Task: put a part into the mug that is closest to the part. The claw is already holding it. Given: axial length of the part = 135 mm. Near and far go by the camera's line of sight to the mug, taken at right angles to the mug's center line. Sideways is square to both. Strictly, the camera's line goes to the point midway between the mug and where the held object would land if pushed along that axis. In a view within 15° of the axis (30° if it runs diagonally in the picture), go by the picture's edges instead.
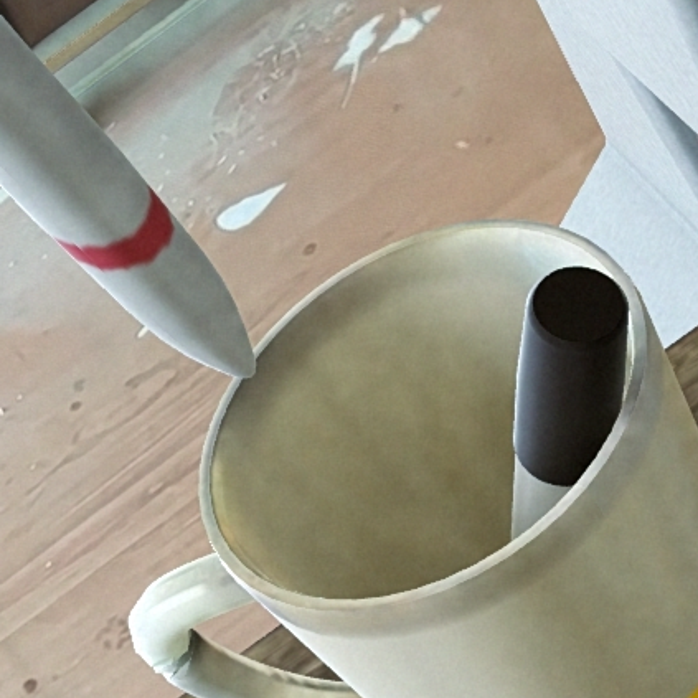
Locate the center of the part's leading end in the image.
(251, 374)

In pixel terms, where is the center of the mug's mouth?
(415, 405)

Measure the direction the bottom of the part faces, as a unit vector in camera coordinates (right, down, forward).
[0.39, 0.52, 0.76]

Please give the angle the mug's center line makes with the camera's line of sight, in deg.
47

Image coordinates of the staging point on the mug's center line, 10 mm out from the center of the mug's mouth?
(390, 368)

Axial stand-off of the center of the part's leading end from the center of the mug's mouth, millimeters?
13 mm

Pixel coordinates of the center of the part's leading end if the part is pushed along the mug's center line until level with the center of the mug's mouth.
(285, 419)

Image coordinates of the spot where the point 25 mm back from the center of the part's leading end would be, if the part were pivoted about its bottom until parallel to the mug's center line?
(179, 280)

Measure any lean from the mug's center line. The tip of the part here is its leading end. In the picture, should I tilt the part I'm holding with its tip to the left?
Yes

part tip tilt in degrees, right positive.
3

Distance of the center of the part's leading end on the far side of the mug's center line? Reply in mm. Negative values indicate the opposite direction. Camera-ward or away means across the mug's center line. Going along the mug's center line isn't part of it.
+17

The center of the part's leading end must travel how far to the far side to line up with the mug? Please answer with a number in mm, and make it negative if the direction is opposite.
-17

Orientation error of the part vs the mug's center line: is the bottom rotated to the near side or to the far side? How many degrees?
5° to the far side

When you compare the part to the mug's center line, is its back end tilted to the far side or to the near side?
Near side

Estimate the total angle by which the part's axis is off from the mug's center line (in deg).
6
